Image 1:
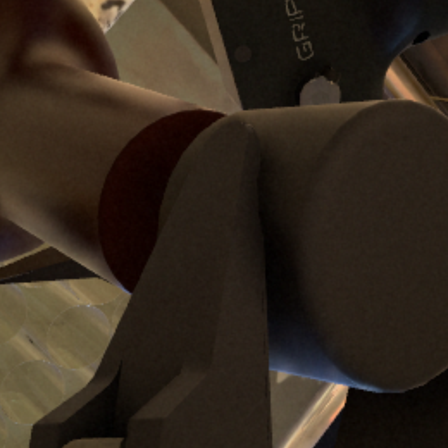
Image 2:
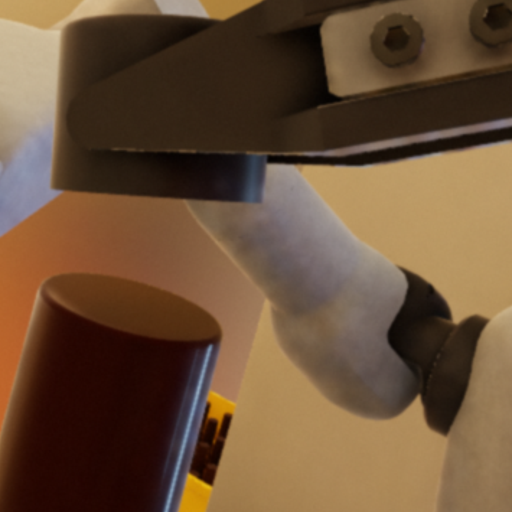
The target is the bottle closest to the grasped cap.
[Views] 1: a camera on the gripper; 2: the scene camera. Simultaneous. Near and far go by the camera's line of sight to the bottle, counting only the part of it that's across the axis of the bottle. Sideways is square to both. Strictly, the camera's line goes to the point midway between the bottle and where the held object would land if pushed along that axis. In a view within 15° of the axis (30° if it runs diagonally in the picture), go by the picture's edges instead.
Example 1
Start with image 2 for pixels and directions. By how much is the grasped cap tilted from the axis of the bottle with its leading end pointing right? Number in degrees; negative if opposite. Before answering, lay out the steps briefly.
Leading end at [156, 195]
20 mm back along its center line: [165, 58]
If it were straight, that would be at [191, 61]
The difference has a component of 26.3 px left
At about 6.98 px/mm, that's 26.3 / 6.98 = 3.8 mm
Its tail end leans asin(3.8 / 20) = 11° that way, so its leading end points right
=> 11
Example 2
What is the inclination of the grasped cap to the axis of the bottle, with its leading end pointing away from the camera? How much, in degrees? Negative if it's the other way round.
-9
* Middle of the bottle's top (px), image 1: [197, 213]
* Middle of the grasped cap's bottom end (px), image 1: [261, 236]
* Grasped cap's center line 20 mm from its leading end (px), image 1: [383, 244]
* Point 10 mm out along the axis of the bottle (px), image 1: [233, 229]
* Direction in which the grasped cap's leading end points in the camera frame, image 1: [-0.66, -0.04, 0.75]
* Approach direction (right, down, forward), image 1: [-0.51, -0.22, 0.83]
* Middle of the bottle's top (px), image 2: [132, 304]
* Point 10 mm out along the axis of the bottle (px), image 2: [148, 240]
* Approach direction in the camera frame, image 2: [-0.24, 0.96, 0.16]
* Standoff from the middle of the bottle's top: 16.6 mm
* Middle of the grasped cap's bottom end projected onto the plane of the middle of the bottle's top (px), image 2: [128, 303]
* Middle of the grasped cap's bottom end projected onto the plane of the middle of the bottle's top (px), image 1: [198, 209]
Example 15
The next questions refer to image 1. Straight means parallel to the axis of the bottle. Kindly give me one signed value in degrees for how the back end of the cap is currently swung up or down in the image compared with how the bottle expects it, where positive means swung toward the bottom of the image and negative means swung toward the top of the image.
-13°
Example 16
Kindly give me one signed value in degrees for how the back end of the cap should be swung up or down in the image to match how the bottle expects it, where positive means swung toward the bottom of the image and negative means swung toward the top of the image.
+13°
